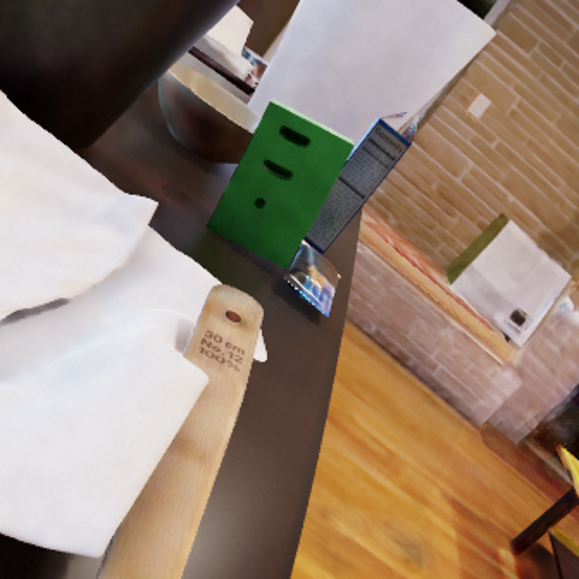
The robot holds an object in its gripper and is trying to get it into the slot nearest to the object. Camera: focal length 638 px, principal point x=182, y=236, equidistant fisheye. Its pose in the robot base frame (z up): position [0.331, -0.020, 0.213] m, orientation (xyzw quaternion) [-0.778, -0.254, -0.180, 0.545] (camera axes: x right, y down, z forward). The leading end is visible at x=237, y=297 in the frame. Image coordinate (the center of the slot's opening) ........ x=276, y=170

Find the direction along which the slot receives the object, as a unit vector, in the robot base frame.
[0.00, 1.00, 0.00]

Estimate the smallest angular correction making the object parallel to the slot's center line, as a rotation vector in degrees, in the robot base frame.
[-6, 0, -2]

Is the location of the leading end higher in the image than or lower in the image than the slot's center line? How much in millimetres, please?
lower, 5 mm

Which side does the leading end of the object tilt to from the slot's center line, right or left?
right

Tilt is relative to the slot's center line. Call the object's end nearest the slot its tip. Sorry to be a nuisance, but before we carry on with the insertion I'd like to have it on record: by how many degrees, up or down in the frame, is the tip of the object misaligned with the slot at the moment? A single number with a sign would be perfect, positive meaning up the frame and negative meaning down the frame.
+6°

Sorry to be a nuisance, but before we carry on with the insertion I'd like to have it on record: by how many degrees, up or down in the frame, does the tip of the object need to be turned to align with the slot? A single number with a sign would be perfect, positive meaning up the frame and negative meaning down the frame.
-6°

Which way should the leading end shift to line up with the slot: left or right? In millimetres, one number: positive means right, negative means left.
1

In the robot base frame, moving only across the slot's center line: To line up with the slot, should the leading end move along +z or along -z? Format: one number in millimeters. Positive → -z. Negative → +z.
-5
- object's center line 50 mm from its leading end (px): x=213, y=370
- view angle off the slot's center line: 11°
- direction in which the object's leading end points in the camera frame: [0.22, -0.38, 0.90]
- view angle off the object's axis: 29°
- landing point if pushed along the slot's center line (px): x=275, y=177
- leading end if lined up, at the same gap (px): x=240, y=284
